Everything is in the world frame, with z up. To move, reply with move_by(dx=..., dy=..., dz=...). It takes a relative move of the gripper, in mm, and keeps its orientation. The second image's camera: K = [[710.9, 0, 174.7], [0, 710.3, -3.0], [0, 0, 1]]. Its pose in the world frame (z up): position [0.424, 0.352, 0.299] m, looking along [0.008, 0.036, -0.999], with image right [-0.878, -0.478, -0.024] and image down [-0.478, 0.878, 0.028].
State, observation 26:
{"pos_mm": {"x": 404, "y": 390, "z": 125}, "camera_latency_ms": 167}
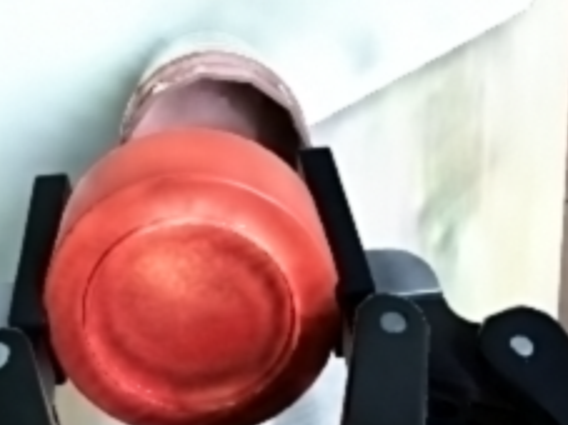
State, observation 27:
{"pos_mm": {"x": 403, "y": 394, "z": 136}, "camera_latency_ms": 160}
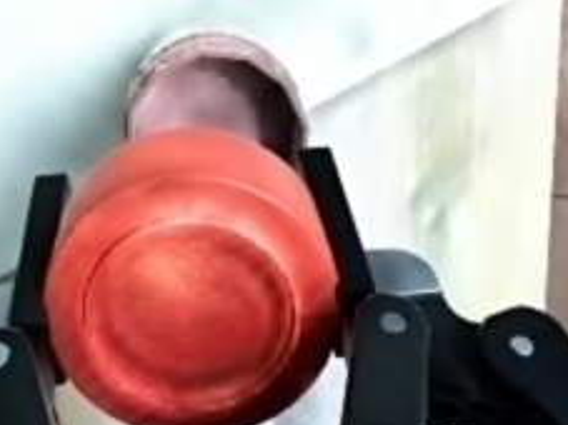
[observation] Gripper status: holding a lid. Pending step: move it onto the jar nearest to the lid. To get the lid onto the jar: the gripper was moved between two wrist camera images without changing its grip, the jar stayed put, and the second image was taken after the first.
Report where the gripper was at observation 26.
{"x": 404, "y": 390, "z": 125}
